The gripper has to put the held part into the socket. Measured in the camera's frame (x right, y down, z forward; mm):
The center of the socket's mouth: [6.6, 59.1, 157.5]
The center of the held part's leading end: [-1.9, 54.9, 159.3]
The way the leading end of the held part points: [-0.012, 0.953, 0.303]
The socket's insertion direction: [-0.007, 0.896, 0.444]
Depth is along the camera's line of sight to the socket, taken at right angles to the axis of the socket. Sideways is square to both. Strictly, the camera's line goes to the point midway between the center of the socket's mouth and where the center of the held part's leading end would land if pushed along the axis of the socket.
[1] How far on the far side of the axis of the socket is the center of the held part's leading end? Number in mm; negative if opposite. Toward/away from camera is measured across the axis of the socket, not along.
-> 3.3
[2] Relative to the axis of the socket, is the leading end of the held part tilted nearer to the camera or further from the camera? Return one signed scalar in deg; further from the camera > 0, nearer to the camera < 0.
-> -9
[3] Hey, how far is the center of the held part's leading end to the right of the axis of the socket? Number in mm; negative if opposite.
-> -8.5
